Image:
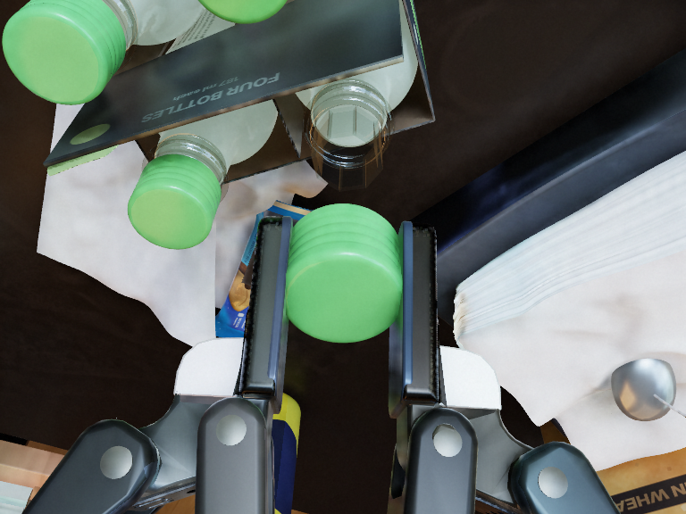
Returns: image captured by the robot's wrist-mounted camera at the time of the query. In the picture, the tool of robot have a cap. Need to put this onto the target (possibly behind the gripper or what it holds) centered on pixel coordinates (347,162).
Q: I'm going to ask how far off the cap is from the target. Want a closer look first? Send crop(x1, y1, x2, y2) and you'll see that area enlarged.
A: crop(200, 40, 520, 360)
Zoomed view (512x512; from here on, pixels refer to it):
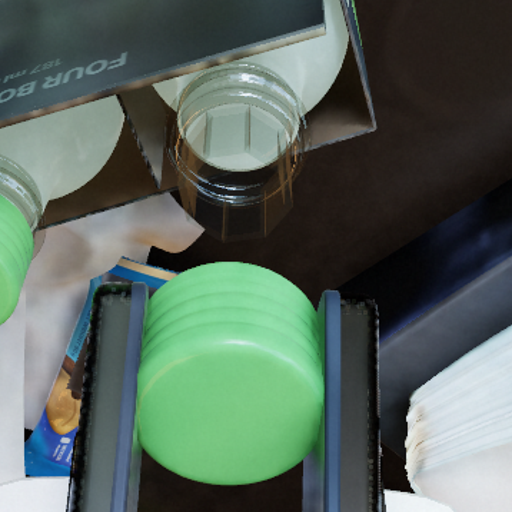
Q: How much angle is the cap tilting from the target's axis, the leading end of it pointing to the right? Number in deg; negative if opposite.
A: -0.8
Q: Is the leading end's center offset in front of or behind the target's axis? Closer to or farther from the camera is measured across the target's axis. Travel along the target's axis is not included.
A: In front
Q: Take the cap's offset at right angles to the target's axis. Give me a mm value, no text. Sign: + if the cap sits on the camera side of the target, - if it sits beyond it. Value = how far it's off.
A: 4.5
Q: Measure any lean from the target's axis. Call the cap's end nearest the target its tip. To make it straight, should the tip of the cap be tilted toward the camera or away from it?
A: The tip should be tilted 3.5° toward the camera.
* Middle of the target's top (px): (235, 196)
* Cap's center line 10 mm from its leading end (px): (228, 381)
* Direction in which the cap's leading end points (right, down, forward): [0.01, -0.62, 0.78]
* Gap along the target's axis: 42.2 mm
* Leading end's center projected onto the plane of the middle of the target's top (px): (236, 173)
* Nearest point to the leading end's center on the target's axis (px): (227, 358)
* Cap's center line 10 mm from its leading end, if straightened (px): (227, 384)
